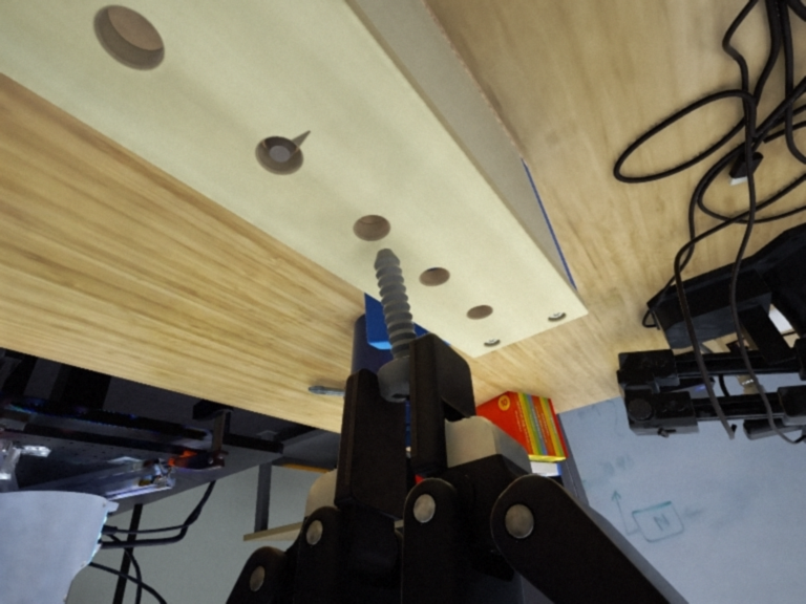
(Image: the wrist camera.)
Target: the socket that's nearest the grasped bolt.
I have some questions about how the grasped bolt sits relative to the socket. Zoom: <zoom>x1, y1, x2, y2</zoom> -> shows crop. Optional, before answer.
<zoom>270, 210, 410, 350</zoom>
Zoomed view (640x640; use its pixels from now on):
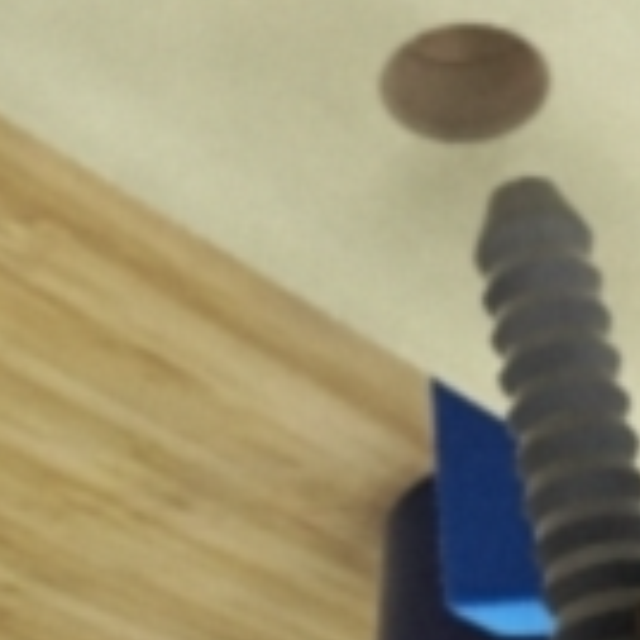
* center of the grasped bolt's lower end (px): (523, 198)
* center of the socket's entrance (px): (465, 85)
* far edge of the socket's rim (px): (471, 139)
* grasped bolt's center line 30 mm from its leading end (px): (599, 558)
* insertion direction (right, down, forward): [-0.10, -0.83, 0.55]
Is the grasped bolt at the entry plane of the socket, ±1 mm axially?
no
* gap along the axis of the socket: 9.4 mm
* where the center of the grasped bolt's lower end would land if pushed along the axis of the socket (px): (513, 106)
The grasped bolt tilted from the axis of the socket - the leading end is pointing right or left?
left
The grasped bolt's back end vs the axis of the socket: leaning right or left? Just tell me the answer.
right
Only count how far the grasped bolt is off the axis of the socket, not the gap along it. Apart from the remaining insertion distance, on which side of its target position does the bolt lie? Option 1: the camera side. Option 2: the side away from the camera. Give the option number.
2
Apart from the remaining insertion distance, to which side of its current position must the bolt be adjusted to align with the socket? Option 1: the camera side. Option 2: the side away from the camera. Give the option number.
1
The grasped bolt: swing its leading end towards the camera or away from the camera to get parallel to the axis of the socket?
away
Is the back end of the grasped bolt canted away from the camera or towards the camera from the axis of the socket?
away
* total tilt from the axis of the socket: 9 deg
